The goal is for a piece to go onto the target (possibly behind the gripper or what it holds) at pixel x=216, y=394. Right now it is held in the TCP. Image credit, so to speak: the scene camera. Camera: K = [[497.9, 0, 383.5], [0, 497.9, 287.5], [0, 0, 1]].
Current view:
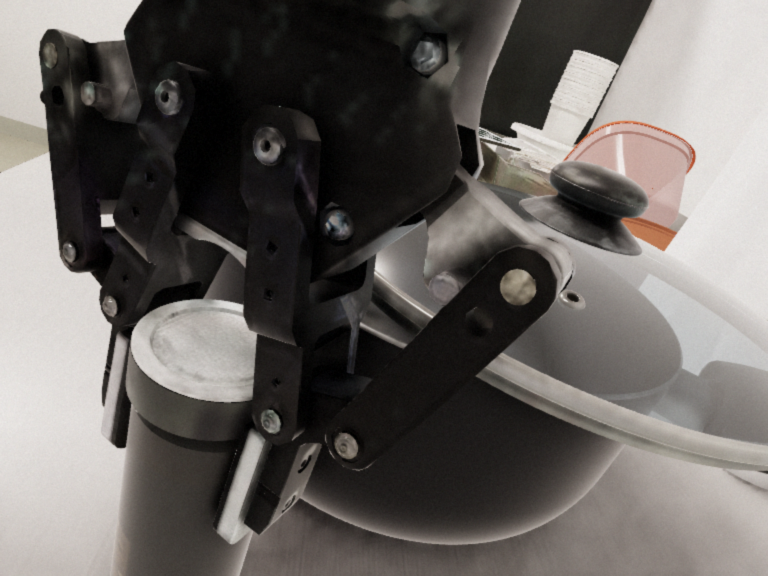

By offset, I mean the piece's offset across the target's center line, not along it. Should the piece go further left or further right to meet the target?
right
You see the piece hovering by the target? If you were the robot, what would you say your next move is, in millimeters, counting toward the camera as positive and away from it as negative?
-1.1 mm
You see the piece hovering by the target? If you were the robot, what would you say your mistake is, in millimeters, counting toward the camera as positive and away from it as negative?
+1.1 mm
